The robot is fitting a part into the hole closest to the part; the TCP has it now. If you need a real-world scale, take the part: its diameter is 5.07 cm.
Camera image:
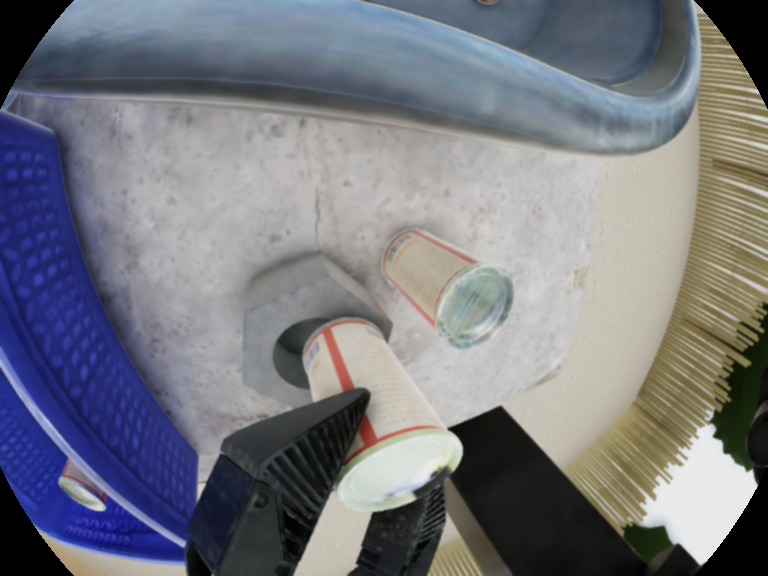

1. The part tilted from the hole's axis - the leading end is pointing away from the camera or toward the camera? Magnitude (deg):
away, 1°
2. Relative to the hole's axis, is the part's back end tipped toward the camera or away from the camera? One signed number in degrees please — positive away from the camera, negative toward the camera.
-1
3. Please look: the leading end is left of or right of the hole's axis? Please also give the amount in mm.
right, 16.8 mm
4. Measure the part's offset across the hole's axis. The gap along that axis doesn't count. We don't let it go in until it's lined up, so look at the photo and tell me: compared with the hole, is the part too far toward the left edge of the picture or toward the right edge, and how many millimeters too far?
Toward the right edge, 16.8 mm
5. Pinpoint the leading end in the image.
[345, 355]
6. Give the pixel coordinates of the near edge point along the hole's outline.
[304, 319]
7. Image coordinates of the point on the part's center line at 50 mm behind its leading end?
[371, 413]
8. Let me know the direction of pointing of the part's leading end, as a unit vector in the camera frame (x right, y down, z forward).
[-0.34, -0.35, 0.87]
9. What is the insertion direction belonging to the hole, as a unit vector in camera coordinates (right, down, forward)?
[-0.33, -0.38, 0.87]
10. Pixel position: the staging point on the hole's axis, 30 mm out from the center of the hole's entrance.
[324, 389]
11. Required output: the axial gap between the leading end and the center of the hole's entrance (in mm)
4.3 mm
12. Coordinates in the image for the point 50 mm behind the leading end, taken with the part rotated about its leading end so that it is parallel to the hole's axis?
[369, 415]
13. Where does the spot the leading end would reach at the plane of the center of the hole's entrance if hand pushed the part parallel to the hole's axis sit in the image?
[343, 351]
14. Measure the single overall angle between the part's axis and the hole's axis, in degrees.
2°
